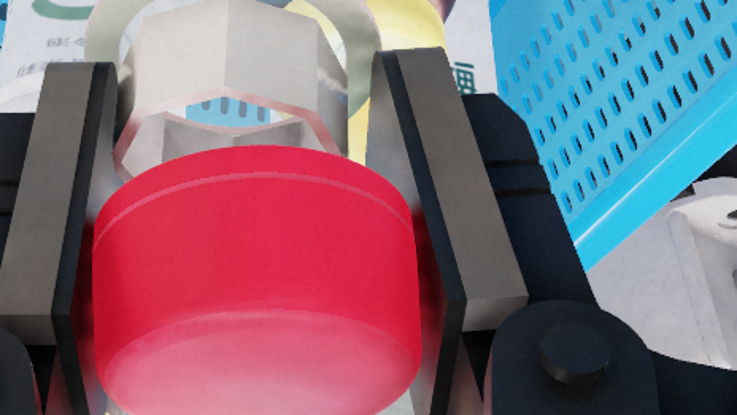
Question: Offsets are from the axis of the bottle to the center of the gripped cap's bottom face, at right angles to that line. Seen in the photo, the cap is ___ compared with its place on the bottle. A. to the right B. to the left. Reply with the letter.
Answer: A
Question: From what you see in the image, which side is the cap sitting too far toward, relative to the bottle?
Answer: The right
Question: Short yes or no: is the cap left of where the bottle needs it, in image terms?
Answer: No
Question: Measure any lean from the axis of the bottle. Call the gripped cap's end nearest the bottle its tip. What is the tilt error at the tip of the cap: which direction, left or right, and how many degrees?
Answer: Left, 4°
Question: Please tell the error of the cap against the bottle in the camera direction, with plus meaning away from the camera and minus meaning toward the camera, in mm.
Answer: -3.5 mm
